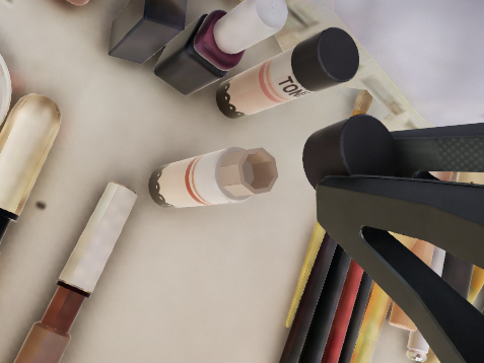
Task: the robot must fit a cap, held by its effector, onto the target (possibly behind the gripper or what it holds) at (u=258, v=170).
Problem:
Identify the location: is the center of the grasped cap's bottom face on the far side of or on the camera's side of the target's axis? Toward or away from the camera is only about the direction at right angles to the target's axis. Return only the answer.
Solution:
far side

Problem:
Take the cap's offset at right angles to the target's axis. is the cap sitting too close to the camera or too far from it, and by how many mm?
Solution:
too far from the camera, 5 mm

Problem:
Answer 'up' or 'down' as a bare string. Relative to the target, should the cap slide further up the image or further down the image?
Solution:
up

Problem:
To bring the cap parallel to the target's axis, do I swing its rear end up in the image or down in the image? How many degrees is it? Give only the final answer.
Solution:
down, 6°

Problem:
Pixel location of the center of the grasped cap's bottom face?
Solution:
(329, 164)

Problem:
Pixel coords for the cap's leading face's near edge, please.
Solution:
(301, 168)

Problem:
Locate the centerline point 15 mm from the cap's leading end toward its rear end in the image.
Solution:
(368, 151)

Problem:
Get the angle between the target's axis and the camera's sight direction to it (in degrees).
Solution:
33°

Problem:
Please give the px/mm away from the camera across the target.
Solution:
2.6

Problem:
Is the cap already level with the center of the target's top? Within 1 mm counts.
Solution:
no

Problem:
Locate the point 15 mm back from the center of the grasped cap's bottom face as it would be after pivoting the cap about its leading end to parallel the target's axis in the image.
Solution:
(368, 157)

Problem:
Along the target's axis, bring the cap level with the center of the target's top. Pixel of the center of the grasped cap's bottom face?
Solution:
(273, 173)

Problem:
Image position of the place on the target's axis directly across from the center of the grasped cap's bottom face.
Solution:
(313, 161)
